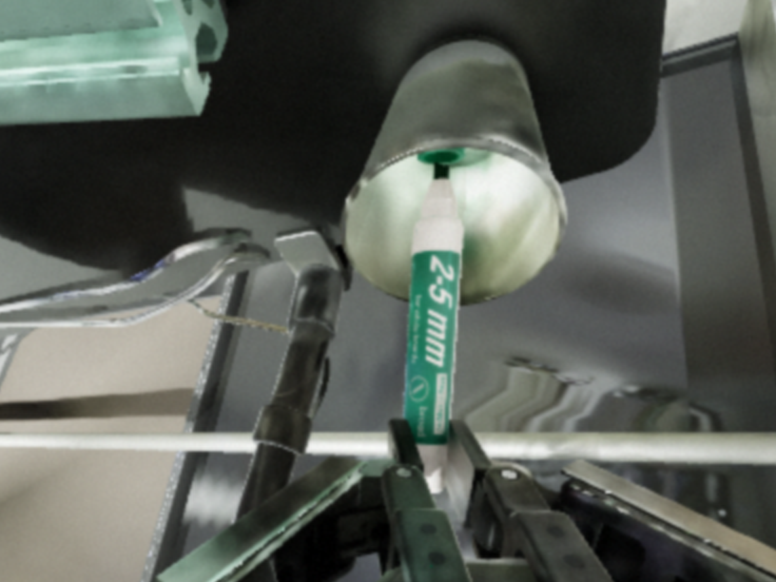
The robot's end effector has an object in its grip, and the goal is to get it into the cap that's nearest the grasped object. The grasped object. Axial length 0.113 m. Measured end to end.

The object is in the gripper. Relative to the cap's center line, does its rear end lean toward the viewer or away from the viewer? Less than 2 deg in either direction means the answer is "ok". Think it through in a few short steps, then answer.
If it were straight, the object would be seen about 74° from end-on
It's seen about 67° from end-on
Its rear end leans 74 - 67 = 7° toward the viewer, so its leading end points away from the viewer
Answer: Toward
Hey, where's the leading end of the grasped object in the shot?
(440, 162)
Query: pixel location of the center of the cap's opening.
(441, 157)
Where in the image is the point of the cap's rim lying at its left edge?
(422, 158)
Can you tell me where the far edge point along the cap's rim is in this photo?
(440, 163)
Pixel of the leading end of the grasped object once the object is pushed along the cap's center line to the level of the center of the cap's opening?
(440, 153)
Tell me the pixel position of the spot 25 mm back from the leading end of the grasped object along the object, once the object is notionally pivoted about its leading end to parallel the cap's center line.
(435, 241)
